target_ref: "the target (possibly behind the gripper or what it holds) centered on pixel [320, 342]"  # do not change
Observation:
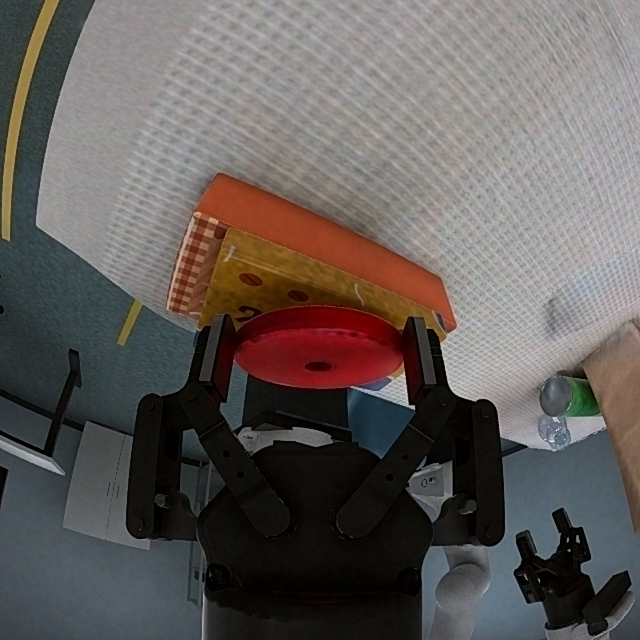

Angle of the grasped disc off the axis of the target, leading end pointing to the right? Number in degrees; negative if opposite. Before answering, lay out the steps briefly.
Leading end at (319, 345)
10 mm back along its center line: (318, 361)
If it were straight, that would be at (319, 360)
The difference has a component of 0.3 px to the left
At about 1.82 px/mm, that's 0.3 / 1.82 = 0.2 mm
Its tail end leans asin(0.2 / 10) = 1° that way, so its leading end points to the right
Final answer: 1
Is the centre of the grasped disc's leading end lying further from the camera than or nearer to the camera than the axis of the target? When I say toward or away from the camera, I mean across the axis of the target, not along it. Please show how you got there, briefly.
Leading end at (319, 345), target at (320, 342)
Gap along the axis ≈ 14.4 mm
Pushed straight on, it lands at (318, 325)
Its miss has a component of 17.7 px nearer to the camera
Scale that way ≈ 0.97 px/mm
Offset = 17.7 / 0.97 = 18.2 mm
Final answer: nearer
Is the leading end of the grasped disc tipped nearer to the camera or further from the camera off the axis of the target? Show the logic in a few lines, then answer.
If it were straight, the grasped disc would be seen about 55° from end-on
It's seen about 67° from end-on
Its tail end leans 67 - 55 = 12° further from the camera, so its leading end points nearer to the camera
Final answer: nearer
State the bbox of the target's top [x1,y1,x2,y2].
[192, 251, 455, 393]
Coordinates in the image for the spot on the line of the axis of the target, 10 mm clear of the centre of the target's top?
(320, 356)
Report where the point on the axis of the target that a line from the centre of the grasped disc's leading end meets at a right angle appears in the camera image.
(320, 362)
